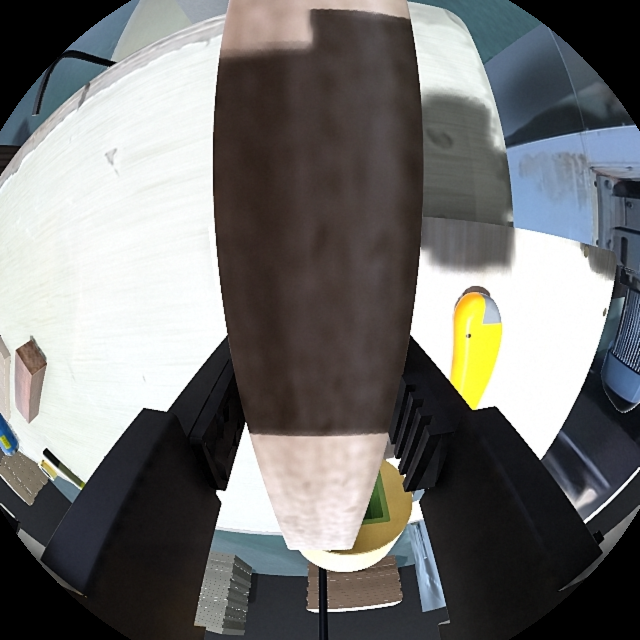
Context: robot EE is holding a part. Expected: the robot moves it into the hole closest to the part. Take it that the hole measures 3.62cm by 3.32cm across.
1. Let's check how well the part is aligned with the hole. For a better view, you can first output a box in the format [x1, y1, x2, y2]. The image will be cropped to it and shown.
[180, 350, 470, 640]
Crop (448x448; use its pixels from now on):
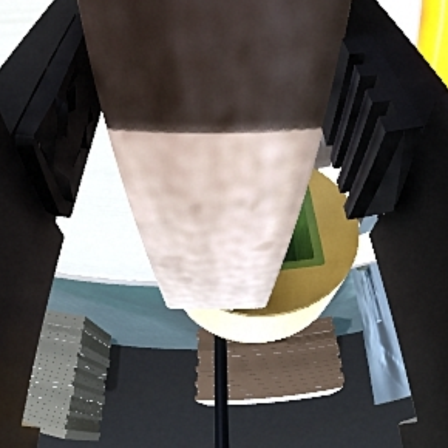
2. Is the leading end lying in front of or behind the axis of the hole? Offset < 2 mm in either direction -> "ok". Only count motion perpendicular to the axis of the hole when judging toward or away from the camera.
In front
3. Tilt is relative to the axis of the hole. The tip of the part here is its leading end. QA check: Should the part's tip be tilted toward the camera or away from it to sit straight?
The tip should be tilted 2° toward the camera.
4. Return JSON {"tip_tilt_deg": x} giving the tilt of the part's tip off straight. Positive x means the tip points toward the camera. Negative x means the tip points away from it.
{"tip_tilt_deg": -2}
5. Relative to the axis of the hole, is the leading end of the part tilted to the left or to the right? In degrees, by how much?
1° left
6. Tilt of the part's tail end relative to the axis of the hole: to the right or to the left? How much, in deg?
1° right
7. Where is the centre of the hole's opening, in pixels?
(261, 227)
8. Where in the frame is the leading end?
(216, 273)
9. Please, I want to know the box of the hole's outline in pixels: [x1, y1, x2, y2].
[214, 190, 314, 265]
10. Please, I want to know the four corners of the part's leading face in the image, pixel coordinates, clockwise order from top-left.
(171, 238), (260, 237), (266, 308), (166, 308)
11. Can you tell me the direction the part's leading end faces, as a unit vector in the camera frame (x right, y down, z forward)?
[0.00, 0.92, 0.40]
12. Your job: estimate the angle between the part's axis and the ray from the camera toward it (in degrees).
20
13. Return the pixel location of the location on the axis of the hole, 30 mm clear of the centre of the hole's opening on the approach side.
(267, 185)
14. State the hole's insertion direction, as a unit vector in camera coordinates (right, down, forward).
[0.02, 0.93, 0.37]
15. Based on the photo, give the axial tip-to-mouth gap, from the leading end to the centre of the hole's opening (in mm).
9.5
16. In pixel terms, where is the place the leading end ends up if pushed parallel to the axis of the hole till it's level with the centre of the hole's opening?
(216, 282)
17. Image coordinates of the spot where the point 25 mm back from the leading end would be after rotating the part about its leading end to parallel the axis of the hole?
(214, 242)
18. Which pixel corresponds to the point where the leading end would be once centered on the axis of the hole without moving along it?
(263, 215)
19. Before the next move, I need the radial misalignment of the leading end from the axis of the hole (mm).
29.5
